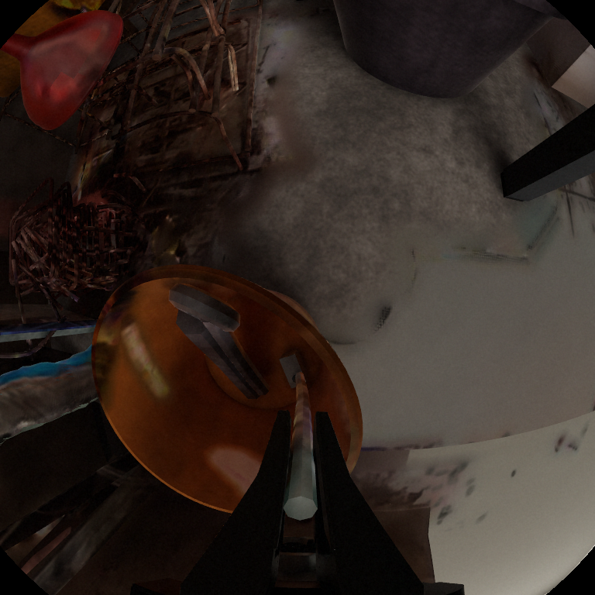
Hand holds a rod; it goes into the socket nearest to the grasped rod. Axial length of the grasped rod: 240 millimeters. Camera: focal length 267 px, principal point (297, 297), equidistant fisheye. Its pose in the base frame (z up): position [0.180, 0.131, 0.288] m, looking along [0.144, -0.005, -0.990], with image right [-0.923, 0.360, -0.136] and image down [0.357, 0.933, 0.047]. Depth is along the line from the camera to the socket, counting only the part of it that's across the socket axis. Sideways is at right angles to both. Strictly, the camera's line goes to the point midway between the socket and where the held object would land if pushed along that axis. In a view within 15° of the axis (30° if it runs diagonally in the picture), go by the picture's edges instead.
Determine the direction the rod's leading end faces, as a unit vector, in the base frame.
[0.18, 0.11, -0.98]
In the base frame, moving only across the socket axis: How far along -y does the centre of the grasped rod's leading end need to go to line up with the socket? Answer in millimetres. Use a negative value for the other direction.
-3.3
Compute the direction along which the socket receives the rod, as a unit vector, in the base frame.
[0.00, 0.00, -1.00]
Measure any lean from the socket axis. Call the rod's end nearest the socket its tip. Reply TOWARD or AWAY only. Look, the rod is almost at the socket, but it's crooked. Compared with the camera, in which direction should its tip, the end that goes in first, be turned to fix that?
TOWARD
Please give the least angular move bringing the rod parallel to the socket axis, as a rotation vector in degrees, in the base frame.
[-6, 10, 0]
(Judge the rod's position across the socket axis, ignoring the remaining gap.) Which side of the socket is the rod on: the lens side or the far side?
the lens side
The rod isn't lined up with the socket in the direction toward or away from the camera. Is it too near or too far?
Too near
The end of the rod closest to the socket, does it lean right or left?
It leans left.
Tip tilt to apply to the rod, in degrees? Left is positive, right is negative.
-4°
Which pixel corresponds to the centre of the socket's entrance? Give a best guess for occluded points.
(296, 378)
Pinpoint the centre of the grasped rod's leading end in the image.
(299, 376)
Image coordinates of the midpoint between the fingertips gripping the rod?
(302, 417)
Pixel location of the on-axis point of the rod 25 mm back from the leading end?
(299, 380)
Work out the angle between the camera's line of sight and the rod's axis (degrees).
10
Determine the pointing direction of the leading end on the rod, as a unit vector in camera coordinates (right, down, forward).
[0.01, 0.12, 0.99]
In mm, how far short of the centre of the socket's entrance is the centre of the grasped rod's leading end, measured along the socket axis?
Hard to tell at this size: roughly 0 to 26 mm. A closer look would settle it.
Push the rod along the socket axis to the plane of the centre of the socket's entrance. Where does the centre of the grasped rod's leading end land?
(300, 375)
